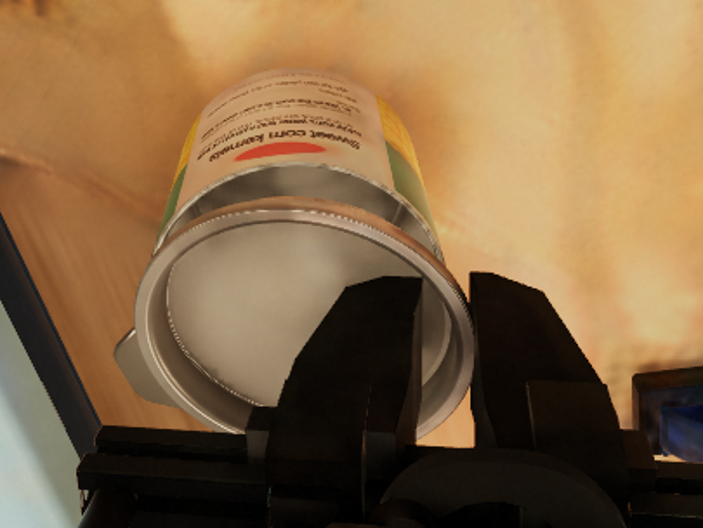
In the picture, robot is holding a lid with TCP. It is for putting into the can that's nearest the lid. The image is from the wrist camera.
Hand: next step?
Tilt the lid's rear end 8.2° right and 8.7° towards the camera, pivoting on its leading end. Move the lid 1.9 mm left and 3.1 mm away from the camera. Then slide it straight in.

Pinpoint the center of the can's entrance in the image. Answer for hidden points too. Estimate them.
[297, 296]

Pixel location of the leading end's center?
[307, 312]

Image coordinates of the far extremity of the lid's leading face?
[310, 412]

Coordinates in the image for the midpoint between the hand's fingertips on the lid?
[447, 330]

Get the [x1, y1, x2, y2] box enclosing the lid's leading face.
[165, 195, 454, 412]

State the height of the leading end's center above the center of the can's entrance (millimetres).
9.7 mm

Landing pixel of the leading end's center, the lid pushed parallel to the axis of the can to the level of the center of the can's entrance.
[307, 283]

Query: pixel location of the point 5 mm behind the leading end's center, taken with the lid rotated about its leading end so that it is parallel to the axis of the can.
[307, 328]
